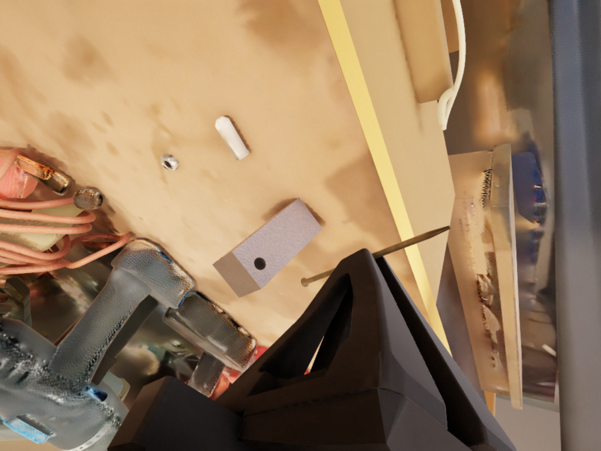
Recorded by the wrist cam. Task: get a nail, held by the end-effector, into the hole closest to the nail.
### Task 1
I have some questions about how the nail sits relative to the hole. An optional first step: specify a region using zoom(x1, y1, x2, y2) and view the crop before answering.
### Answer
zoom(220, 230, 340, 350)
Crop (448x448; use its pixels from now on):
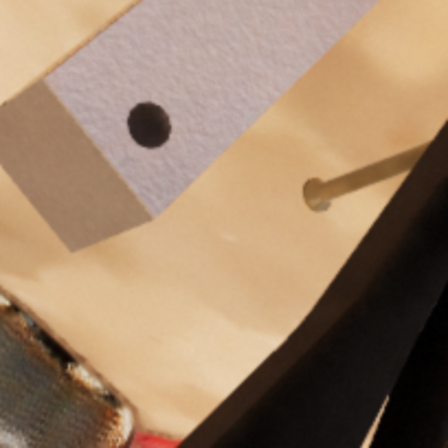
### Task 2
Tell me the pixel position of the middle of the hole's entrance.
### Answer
(149, 125)
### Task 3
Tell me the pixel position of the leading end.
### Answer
(313, 196)
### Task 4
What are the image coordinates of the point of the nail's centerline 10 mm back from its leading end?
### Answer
(362, 177)
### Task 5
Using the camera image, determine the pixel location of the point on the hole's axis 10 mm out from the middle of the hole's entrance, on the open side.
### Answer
(181, 108)
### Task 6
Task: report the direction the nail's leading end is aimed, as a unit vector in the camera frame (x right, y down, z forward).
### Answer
[-0.64, 0.36, 0.68]
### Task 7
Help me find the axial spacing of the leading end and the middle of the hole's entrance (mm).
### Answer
22 mm
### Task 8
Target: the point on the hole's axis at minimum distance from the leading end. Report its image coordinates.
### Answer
(222, 85)
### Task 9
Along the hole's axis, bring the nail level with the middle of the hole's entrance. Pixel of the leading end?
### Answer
(232, 225)
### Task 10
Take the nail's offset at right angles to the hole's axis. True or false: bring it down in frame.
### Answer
False
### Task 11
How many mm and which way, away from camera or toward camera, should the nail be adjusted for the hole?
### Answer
6 mm toward the camera.
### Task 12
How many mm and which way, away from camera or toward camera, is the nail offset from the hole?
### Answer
6 mm away from the camera.
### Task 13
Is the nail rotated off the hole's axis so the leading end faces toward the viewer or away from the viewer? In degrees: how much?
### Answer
Toward, 8°
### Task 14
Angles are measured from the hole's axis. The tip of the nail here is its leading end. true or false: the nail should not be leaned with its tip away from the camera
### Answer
false
